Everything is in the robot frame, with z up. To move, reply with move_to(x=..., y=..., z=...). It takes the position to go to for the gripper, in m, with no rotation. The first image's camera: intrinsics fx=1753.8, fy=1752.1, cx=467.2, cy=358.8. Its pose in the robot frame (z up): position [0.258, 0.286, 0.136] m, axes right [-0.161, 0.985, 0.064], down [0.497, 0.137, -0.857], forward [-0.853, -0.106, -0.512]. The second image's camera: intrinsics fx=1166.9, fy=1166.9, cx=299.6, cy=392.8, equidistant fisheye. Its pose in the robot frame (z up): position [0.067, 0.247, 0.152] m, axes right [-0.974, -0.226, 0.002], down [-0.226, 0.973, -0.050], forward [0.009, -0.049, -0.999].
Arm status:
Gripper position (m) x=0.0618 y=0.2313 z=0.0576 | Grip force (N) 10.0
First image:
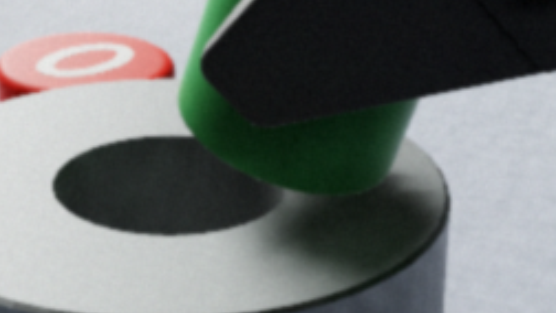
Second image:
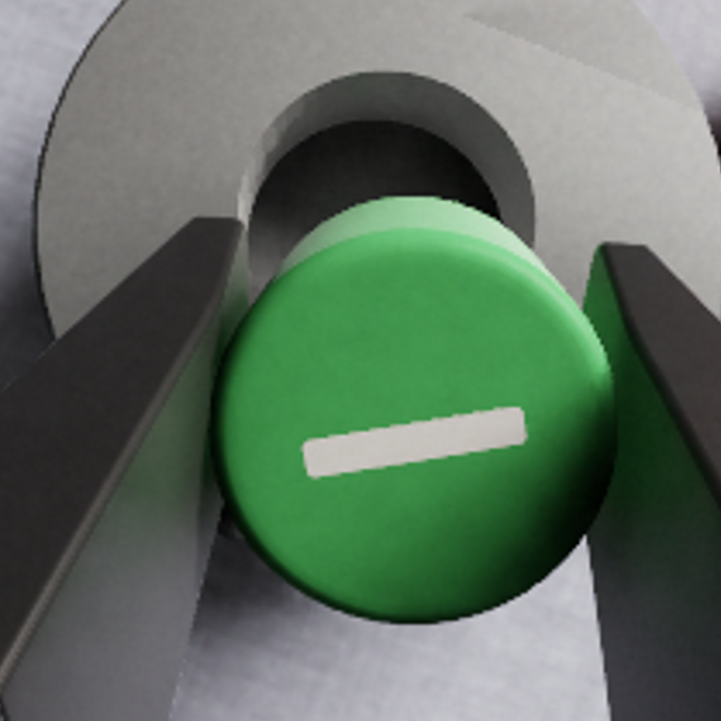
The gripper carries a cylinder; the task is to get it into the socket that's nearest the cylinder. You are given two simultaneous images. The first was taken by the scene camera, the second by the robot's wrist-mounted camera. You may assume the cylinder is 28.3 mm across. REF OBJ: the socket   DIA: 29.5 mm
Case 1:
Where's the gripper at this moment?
x=0.0618 y=0.2313 z=0.0576
